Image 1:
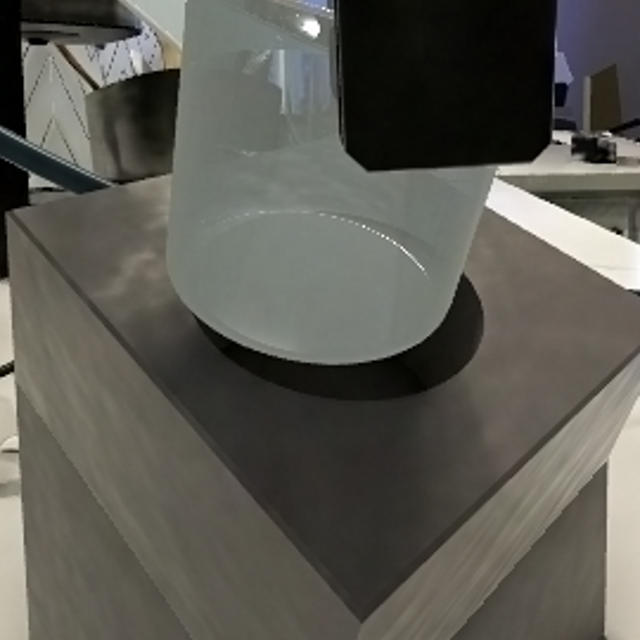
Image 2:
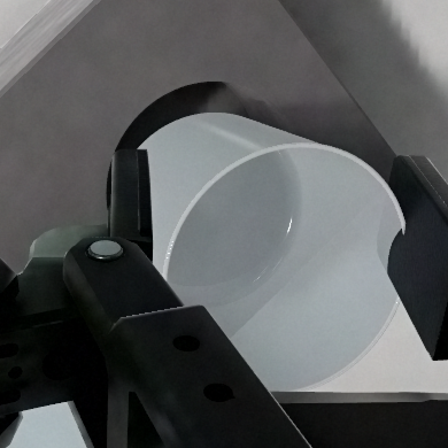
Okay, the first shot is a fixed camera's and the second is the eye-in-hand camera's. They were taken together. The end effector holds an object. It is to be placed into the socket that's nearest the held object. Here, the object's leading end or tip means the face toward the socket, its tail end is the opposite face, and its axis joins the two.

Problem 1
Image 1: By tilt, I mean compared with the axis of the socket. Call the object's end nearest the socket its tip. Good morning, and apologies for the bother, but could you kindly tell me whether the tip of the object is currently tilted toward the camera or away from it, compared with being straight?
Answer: Toward

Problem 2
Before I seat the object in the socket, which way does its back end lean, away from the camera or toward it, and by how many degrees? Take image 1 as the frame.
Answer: Away from the camera, by 2 degrees.

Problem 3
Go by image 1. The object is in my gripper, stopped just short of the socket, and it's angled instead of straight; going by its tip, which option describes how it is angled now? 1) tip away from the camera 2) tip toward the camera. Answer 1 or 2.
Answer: 2

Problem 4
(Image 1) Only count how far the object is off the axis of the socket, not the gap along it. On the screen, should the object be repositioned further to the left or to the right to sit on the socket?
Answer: It should be repositioned further to the right.

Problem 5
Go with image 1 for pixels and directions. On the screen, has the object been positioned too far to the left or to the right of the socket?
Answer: It has been positioned too far to the left.

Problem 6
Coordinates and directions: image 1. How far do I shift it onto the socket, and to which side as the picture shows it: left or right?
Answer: 5.1 mm to the right
